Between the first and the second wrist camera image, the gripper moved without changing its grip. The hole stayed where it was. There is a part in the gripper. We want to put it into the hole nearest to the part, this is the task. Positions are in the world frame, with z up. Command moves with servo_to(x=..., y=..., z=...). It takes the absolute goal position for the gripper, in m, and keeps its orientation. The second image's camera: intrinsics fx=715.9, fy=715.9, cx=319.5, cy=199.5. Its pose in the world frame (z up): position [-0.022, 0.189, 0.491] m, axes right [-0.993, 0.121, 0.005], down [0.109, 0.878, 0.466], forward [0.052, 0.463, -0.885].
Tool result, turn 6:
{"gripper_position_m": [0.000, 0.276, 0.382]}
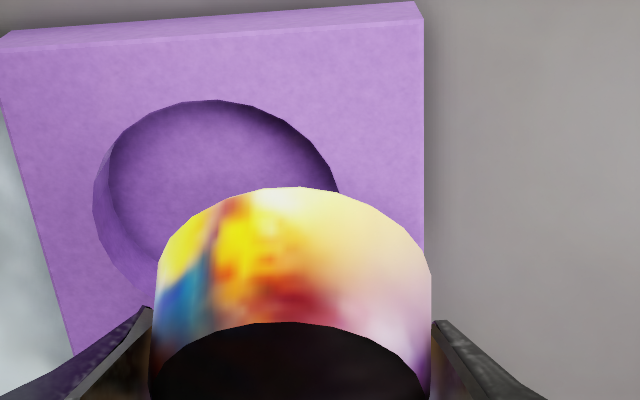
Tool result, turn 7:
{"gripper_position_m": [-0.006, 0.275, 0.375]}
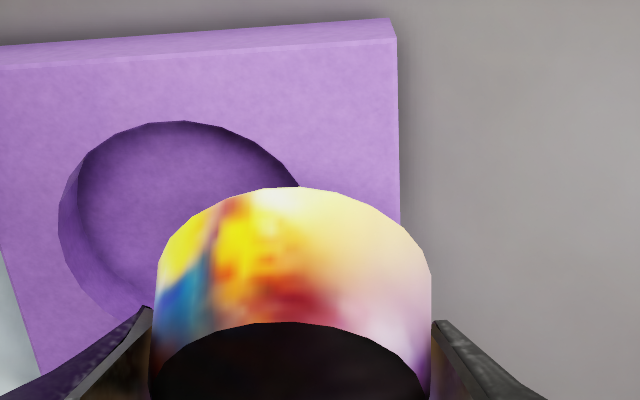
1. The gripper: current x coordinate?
-0.006
